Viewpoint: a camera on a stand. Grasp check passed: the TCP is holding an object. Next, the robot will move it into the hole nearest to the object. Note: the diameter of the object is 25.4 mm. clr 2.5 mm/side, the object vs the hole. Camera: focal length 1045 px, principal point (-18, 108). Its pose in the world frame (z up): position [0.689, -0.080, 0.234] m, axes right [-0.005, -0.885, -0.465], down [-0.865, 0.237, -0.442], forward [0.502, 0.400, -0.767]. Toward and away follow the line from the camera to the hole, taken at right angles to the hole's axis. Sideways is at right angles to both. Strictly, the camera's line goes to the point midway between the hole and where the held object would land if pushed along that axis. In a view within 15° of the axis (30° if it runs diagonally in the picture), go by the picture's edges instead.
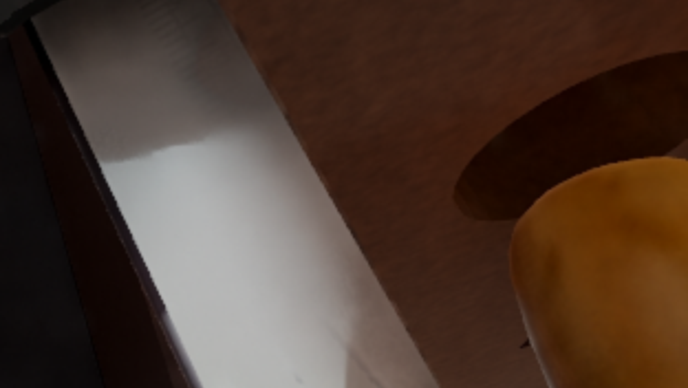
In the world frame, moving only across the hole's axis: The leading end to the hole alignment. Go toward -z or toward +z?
+z
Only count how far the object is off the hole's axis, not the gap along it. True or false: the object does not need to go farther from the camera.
True
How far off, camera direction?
2.3 mm too far from the camera.
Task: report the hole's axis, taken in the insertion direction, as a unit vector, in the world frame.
[0.97, 0.26, 0.00]
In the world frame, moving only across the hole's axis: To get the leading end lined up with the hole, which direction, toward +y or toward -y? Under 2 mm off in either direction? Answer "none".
none
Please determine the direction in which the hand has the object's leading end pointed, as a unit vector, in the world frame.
[1.00, 0.07, 0.00]
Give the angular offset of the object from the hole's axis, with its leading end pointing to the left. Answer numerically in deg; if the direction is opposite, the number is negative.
-11
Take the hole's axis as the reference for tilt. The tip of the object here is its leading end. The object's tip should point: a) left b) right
a
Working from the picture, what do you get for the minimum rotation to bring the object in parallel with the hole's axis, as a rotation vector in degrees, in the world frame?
[0, 0, 11]
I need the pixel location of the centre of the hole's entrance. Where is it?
(588, 143)
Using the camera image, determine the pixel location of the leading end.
(607, 183)
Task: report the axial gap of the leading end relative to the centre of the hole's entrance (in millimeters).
4.0 mm
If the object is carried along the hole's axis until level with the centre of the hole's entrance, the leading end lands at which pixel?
(586, 153)
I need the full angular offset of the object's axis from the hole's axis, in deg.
11 degrees
